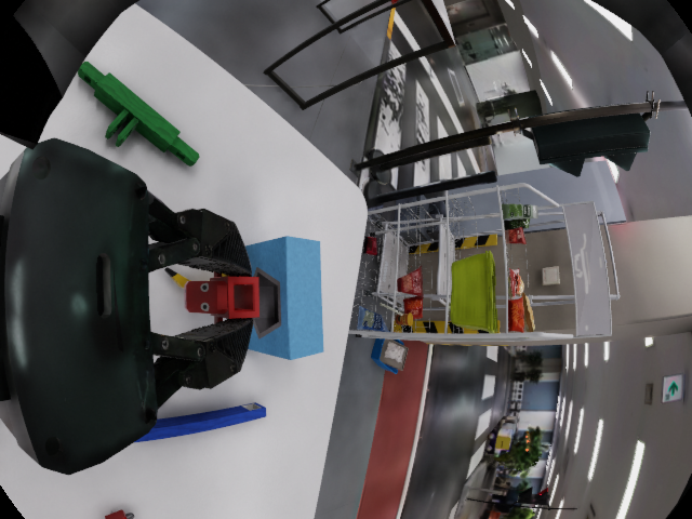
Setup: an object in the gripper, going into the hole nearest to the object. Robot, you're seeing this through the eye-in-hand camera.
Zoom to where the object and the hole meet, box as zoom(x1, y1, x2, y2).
zoom(190, 210, 340, 360)
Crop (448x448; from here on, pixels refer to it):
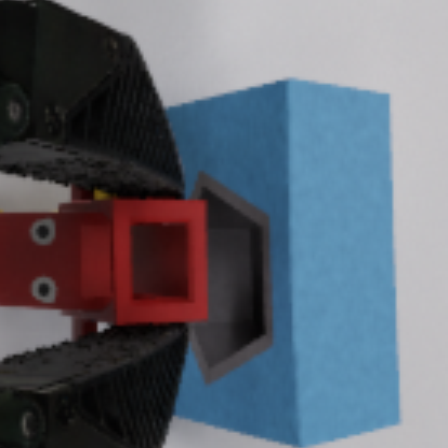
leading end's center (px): [172, 259]
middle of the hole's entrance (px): [224, 279]
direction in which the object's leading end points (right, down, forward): [0.66, 0.06, 0.75]
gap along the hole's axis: 23.7 mm
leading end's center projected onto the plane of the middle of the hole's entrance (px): [247, 257]
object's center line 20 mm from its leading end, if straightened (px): [101, 260]
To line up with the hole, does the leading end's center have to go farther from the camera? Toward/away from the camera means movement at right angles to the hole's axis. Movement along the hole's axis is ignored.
yes
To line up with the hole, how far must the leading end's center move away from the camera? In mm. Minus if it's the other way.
11.0
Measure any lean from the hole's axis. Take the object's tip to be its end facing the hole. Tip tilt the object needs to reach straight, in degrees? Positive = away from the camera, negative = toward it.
+3.6°
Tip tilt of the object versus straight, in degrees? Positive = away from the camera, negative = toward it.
-3.6°
